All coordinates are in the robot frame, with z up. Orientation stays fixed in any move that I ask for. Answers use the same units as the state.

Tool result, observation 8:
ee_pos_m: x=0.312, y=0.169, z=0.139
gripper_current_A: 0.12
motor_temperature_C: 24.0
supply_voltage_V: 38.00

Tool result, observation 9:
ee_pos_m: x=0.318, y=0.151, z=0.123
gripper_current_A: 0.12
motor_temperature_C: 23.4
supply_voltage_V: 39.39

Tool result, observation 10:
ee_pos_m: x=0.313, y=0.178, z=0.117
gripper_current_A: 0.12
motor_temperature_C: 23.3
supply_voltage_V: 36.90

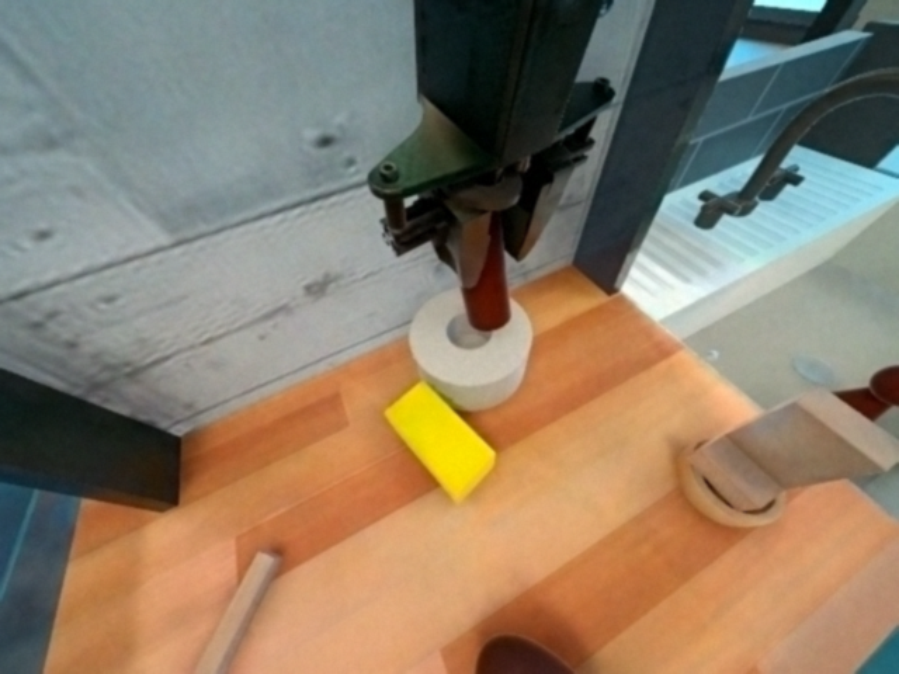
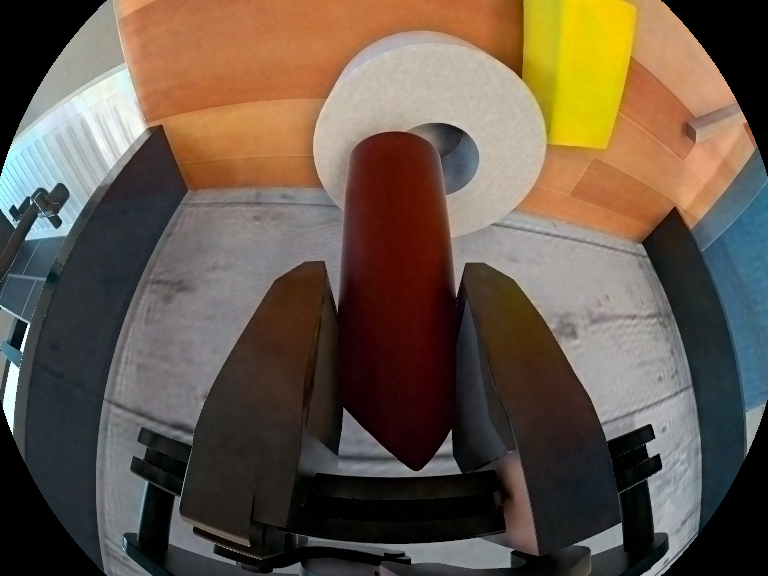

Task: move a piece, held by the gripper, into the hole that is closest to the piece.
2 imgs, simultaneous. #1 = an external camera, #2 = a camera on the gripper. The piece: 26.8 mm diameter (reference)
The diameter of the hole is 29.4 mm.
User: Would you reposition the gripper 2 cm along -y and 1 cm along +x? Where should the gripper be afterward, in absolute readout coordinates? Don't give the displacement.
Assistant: x=0.323, y=0.158, z=0.117
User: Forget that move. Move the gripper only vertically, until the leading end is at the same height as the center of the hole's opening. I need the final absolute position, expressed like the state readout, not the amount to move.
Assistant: x=0.313, y=0.178, z=0.111
